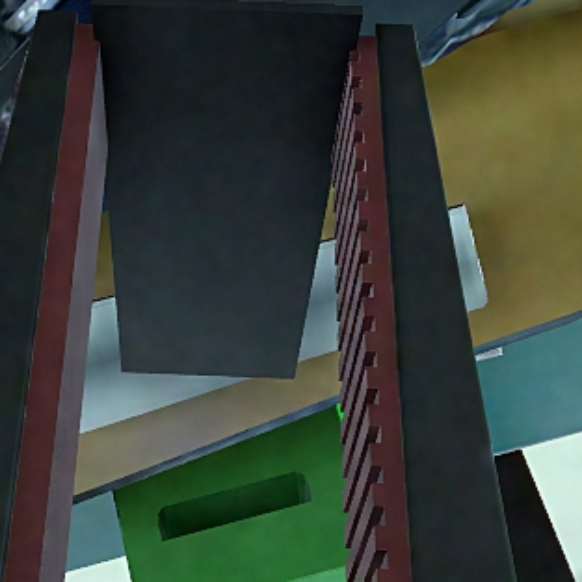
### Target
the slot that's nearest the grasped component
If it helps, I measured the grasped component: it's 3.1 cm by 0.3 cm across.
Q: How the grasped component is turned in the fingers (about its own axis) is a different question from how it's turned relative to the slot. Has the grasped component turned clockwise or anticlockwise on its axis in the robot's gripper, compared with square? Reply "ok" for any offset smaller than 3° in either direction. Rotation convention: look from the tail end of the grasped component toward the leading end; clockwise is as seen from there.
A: ok
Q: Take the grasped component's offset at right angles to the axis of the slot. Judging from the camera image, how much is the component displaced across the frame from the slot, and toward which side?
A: 0.9 mm toward the right
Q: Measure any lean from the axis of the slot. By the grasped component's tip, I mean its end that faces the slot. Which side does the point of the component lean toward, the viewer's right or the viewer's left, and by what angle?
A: The viewer's left, 7°
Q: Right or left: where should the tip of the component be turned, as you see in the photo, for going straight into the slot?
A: right
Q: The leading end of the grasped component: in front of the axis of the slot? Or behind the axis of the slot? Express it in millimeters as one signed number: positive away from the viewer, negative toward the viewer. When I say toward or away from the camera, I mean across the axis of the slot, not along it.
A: -2.1
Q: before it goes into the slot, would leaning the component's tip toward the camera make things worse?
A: no
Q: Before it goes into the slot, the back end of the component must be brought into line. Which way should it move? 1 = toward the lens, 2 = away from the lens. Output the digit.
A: 2
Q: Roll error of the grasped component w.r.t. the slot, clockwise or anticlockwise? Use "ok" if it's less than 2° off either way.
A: clockwise
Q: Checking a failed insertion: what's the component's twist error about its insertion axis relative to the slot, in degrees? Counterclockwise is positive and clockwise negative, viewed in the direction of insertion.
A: -15°
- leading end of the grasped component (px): (208, 368)
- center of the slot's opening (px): (233, 504)
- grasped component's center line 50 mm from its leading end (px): (216, 211)
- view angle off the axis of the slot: 22°
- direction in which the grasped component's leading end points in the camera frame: [-0.02, 0.53, 0.85]
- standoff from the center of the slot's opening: 71.8 mm
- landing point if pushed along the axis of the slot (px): (239, 512)
